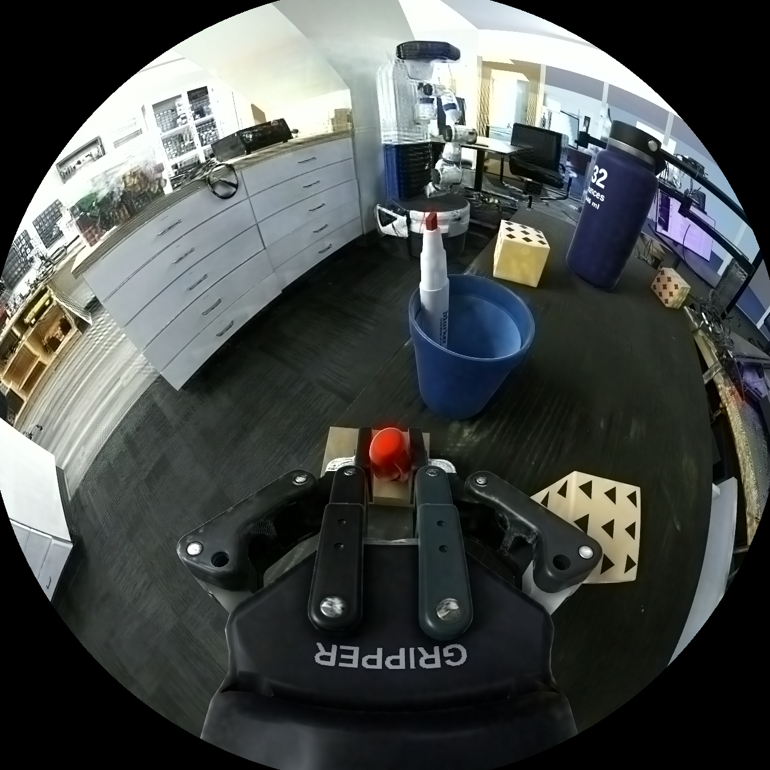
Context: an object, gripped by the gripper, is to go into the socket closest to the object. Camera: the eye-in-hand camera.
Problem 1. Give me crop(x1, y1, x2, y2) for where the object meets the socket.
crop(330, 400, 450, 520)
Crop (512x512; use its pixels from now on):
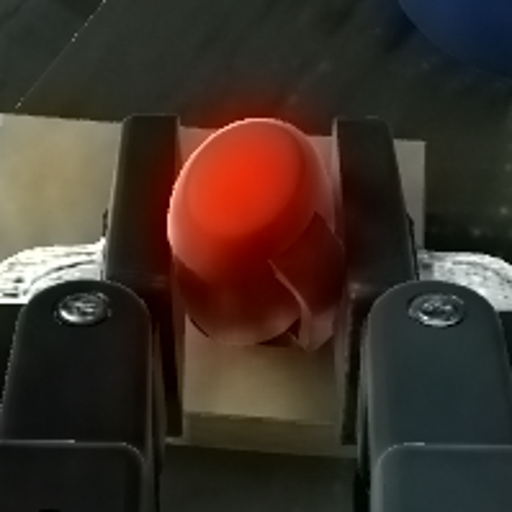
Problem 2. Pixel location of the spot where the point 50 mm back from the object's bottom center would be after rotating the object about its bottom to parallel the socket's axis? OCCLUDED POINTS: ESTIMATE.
(251, 136)
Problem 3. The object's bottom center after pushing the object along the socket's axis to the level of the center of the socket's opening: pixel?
(269, 290)
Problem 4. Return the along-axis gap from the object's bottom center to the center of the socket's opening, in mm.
2.6 mm
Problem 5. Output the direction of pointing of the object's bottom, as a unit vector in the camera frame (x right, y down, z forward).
[0.05, 0.46, 0.89]
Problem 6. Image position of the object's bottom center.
(268, 285)
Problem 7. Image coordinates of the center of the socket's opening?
(266, 276)
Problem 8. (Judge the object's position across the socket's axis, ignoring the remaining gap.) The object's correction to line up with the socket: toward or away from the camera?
Away
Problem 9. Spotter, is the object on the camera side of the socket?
Yes
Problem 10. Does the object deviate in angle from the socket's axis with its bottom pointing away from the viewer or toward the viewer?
Away
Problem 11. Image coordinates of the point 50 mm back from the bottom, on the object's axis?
(255, 188)
